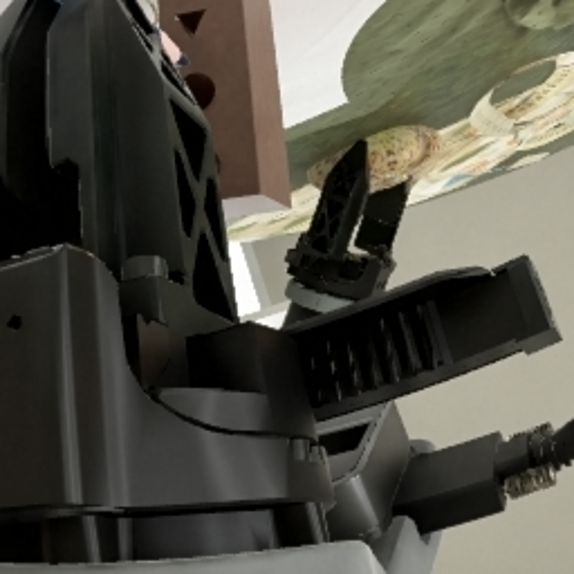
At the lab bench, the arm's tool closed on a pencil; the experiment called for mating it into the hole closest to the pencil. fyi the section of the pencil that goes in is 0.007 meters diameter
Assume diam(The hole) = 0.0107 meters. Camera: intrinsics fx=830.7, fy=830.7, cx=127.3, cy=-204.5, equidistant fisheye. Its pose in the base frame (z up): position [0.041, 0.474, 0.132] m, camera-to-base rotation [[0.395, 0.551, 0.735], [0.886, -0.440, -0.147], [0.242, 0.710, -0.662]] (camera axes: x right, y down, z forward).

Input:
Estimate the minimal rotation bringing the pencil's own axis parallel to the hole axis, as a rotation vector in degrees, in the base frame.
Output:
[0, 0, -4]
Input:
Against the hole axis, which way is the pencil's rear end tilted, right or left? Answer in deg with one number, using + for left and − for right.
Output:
4
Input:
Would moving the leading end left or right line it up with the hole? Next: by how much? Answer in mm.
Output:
left, 3 mm
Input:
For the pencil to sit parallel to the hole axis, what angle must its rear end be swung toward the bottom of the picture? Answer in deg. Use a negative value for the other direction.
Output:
-1
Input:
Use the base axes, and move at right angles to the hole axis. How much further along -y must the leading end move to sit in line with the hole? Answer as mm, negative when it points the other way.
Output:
3
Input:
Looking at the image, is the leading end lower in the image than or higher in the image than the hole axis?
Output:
higher
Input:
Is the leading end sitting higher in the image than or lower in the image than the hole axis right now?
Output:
higher
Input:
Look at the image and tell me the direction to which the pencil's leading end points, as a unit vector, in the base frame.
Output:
[1.00, 0.07, 0.01]
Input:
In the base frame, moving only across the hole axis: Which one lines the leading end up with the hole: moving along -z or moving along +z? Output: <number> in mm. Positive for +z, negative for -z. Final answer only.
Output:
2
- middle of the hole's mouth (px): (195, 92)
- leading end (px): (186, 63)
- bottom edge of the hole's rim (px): (196, 111)
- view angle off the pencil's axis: 29 degrees
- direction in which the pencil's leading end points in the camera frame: [0.46, 0.52, 0.72]
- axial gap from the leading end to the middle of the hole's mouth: 14 mm
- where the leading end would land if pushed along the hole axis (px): (204, 79)
